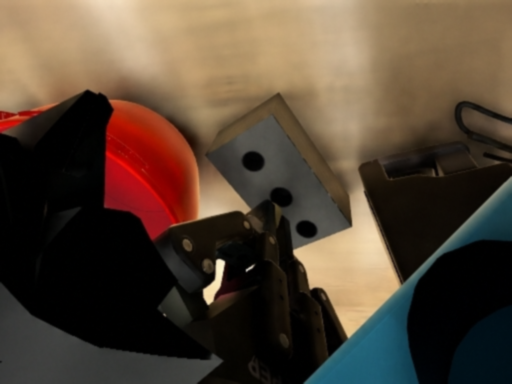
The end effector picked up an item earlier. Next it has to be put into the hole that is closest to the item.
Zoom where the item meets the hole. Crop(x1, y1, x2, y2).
crop(220, 160, 320, 260)
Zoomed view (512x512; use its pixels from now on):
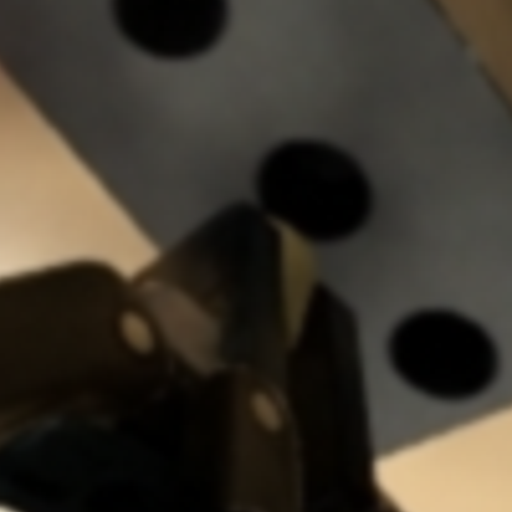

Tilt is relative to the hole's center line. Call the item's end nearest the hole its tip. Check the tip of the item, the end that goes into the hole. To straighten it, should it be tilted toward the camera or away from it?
Away from it

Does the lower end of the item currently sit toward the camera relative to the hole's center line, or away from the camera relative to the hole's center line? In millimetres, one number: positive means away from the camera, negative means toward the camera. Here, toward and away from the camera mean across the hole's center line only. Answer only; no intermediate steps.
6

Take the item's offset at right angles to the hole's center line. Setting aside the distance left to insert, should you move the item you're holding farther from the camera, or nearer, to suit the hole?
Nearer

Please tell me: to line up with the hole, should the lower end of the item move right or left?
Right

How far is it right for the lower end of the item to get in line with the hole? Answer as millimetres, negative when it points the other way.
4

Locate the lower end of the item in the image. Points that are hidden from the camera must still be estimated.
[268, 251]

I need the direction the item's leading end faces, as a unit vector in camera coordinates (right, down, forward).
[0.27, -0.65, 0.71]

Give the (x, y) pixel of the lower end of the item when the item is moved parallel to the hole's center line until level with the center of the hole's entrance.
[273, 221]

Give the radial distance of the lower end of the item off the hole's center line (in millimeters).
7 mm
